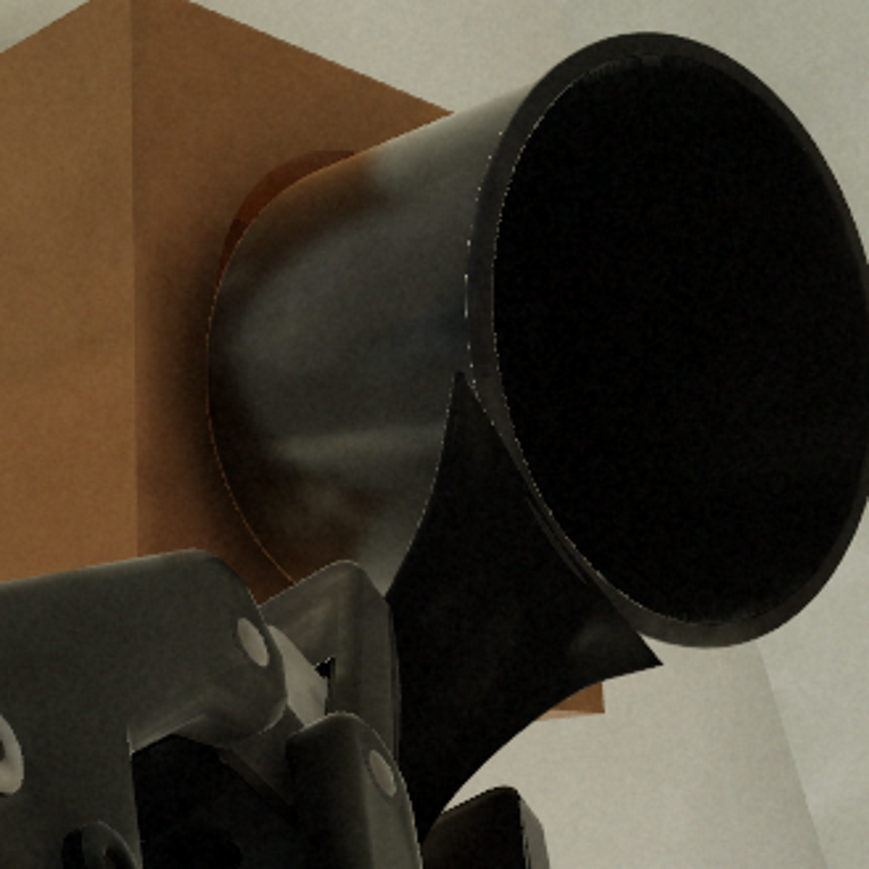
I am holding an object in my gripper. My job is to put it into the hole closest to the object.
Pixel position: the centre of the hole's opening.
(384, 373)

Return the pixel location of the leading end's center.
(385, 395)

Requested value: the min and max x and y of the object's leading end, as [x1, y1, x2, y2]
[199, 172, 545, 622]

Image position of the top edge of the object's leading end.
(329, 173)

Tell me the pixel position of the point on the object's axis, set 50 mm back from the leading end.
(636, 348)

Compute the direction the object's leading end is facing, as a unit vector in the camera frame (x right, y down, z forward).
[-0.59, 0.09, 0.80]

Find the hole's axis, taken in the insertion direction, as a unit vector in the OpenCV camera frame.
[-0.68, 0.19, 0.70]

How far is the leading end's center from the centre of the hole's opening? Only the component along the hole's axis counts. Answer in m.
0.007 m

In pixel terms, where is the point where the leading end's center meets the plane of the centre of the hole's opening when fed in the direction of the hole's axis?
(351, 405)

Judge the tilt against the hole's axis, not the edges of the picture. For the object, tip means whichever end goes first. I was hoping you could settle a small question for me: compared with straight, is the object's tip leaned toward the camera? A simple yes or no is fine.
No

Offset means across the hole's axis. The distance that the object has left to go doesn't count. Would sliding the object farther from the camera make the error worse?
No

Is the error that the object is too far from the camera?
No

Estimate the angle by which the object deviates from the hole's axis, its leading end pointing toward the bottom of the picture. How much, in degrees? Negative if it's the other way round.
-4

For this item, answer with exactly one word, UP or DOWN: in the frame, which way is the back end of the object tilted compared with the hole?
DOWN
